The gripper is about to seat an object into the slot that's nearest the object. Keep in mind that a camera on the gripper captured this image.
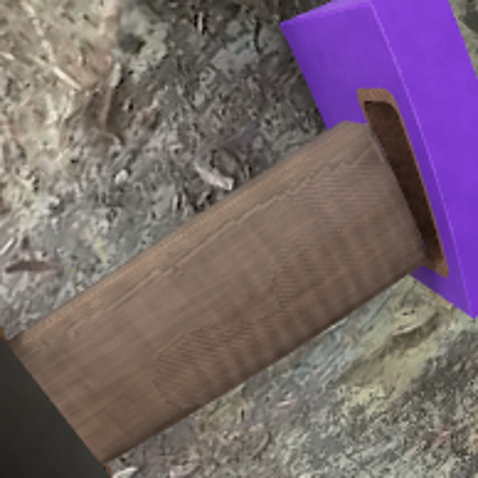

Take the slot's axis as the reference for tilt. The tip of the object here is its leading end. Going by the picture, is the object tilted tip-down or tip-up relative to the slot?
tip-up

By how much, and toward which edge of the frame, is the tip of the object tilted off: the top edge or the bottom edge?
6° toward the top edge

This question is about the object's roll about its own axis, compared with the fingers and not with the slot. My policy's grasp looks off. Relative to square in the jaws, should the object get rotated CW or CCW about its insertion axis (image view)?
CCW
